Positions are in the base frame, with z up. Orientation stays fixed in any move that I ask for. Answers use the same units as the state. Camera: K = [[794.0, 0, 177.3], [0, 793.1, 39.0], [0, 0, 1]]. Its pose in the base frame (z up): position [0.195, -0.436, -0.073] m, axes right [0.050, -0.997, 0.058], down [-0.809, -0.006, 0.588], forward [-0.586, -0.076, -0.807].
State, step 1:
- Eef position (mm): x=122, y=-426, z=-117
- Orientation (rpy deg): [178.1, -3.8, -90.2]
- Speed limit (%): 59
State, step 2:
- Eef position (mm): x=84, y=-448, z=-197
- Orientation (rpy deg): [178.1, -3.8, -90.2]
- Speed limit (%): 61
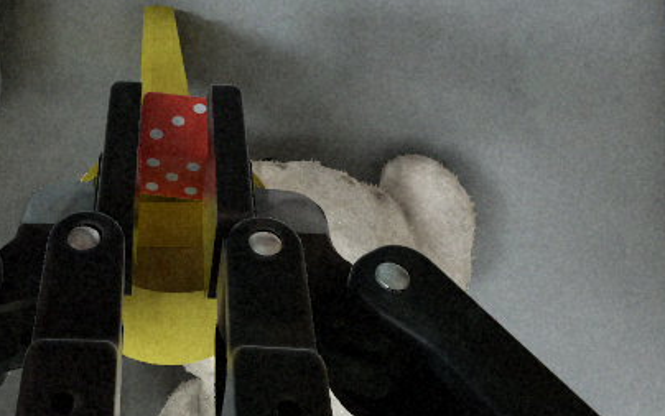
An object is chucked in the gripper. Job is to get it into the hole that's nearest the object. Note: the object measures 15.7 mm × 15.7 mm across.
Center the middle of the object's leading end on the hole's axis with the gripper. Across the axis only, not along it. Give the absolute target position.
x=84, y=-448, z=-195
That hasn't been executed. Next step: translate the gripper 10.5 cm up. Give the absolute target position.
x=84, y=-448, z=-92
